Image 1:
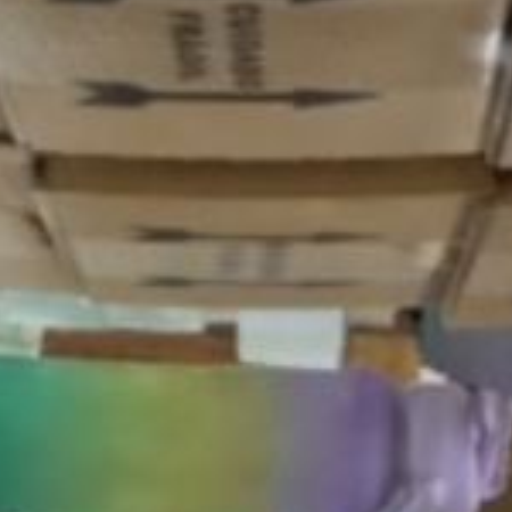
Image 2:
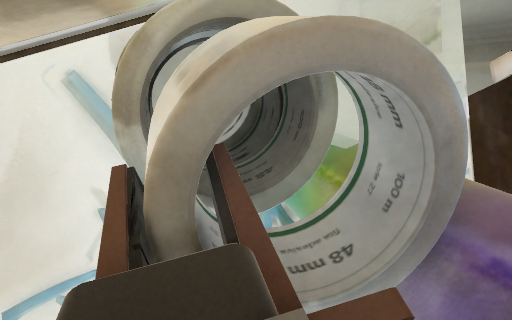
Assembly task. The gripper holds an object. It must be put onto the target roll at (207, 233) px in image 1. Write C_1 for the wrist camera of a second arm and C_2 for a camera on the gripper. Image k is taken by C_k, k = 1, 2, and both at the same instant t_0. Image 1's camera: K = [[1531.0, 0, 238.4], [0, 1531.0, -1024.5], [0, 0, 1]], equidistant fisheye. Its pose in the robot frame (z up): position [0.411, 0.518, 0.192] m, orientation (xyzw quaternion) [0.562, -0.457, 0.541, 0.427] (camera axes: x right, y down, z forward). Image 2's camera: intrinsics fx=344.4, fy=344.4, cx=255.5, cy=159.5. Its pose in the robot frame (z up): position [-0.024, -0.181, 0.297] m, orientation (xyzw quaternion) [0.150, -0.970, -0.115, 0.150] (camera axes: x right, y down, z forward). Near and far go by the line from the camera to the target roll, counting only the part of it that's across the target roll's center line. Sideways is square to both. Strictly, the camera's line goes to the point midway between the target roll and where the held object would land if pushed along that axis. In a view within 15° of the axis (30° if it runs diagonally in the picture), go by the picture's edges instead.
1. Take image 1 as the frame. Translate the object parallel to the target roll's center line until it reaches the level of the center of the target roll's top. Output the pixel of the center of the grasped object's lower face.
(207,265)
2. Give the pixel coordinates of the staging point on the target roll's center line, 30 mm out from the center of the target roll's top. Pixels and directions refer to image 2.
(250,125)
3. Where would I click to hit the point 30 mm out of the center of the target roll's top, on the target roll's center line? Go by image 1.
(269,234)
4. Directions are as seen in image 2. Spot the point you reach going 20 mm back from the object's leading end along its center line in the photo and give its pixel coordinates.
(293,168)
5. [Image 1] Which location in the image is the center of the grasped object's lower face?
(254,266)
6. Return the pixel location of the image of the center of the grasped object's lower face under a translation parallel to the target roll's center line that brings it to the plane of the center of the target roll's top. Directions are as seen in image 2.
(262,138)
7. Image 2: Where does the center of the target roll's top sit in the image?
(235,114)
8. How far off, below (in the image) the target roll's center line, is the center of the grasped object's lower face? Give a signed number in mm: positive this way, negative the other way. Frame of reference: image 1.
17
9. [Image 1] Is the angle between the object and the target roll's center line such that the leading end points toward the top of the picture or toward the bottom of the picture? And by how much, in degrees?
5 degrees up
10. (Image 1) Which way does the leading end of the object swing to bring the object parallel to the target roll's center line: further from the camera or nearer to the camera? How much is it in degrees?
4 degrees nearer
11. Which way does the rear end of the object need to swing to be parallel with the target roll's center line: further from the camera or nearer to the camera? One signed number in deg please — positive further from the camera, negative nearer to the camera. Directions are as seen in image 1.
4
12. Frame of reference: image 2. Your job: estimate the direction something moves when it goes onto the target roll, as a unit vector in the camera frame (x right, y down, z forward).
[-0.26, -0.27, 0.93]
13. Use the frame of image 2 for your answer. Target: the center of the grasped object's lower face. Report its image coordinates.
(276,149)
